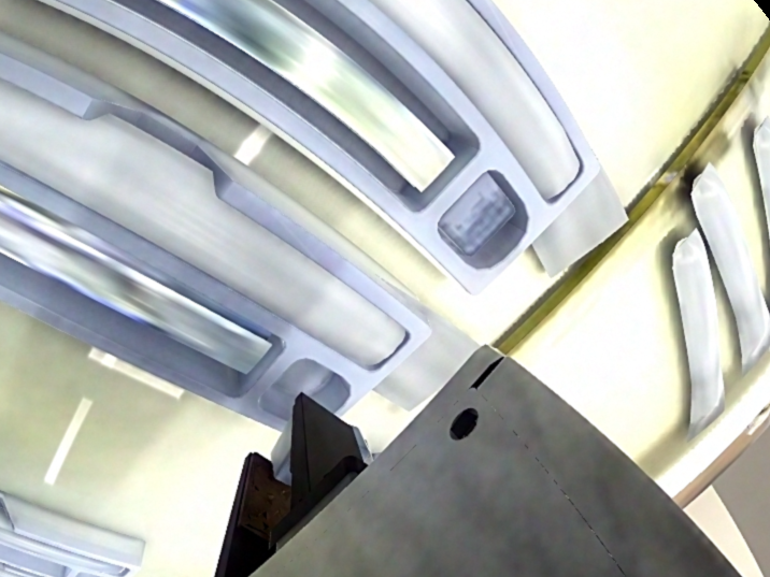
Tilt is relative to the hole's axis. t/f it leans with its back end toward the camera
true

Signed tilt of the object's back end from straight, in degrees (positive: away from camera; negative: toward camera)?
-11°

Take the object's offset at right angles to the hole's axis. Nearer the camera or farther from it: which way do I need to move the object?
Farther from it.

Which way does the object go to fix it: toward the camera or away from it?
Away from the camera, 3.0 mm.

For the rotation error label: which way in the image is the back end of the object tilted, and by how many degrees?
Right, 3°

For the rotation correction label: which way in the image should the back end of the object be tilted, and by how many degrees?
Left, 3°
